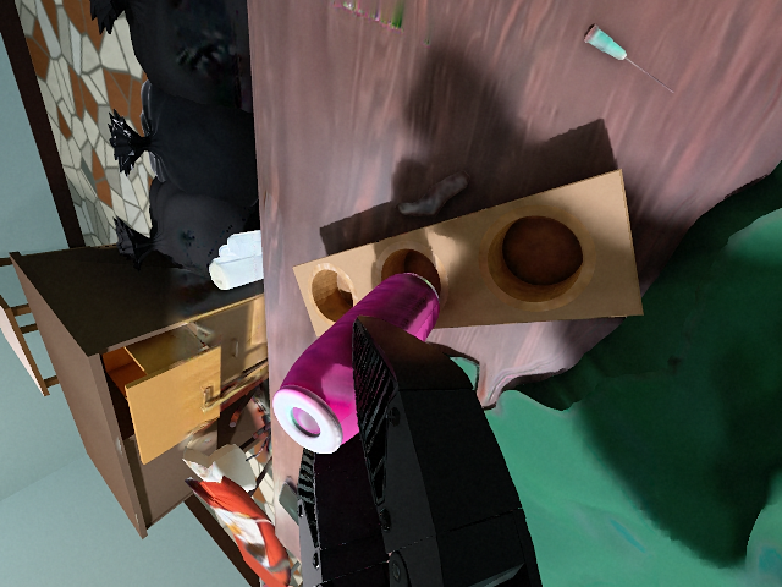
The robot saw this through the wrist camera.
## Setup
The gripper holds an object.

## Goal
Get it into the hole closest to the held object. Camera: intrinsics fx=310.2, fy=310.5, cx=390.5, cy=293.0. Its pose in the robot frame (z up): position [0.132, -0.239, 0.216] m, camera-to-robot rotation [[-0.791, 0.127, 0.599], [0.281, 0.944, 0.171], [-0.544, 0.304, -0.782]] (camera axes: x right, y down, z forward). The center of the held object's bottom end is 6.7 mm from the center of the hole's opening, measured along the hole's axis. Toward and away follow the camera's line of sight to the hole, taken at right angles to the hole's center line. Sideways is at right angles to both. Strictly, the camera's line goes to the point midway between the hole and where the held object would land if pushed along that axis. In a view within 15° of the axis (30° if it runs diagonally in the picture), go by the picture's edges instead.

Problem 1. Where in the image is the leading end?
(411, 299)

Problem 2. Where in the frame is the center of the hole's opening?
(409, 282)

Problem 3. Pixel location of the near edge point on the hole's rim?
(434, 266)

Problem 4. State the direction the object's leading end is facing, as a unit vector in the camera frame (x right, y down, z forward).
[0.43, -0.42, 0.80]

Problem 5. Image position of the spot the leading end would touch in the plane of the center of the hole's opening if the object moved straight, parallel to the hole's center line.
(416, 296)

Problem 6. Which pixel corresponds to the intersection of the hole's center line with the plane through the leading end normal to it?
(404, 285)

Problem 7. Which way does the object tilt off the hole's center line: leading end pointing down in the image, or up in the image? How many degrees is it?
9 degrees up

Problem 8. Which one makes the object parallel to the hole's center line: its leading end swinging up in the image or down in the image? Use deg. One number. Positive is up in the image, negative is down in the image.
-9

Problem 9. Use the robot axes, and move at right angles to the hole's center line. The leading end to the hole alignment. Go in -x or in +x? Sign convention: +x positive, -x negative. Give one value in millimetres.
+3

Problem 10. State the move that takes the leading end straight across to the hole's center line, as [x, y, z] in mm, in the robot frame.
[2.6, -9.8, 0.0]

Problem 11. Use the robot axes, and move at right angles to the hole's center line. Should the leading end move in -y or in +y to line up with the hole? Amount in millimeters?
10 mm -y

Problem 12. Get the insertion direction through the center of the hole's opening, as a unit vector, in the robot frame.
[0.00, 0.00, -1.00]

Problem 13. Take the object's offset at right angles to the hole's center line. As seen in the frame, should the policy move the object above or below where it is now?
Above

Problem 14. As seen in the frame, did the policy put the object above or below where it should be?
Below

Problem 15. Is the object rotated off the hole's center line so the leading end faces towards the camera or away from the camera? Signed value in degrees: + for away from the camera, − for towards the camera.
+2
